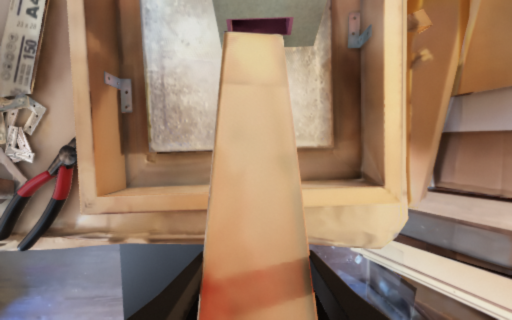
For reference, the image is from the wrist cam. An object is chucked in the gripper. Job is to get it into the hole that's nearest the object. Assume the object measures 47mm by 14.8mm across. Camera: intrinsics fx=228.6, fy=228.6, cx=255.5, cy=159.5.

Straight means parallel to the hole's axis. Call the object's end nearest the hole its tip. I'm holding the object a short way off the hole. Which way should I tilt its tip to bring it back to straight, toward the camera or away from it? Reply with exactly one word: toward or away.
toward
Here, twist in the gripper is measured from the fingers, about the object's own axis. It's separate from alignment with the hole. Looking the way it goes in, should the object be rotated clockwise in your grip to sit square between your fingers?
No
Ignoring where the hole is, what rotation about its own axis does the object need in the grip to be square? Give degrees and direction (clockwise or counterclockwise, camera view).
5.1° counterclockwise
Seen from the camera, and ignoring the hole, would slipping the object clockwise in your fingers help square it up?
No
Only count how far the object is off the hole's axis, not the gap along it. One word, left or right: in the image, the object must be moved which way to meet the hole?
right
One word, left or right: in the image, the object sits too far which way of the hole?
left
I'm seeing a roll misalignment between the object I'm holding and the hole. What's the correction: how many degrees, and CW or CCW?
5.1° CCW
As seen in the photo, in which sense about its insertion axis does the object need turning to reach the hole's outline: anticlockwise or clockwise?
anticlockwise
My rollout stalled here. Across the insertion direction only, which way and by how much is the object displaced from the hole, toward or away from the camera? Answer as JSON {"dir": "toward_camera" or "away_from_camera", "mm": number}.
{"dir": "away_from_camera", "mm": 1.5}
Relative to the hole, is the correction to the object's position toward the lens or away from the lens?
Toward the lens
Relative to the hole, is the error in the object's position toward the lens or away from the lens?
Away from the lens
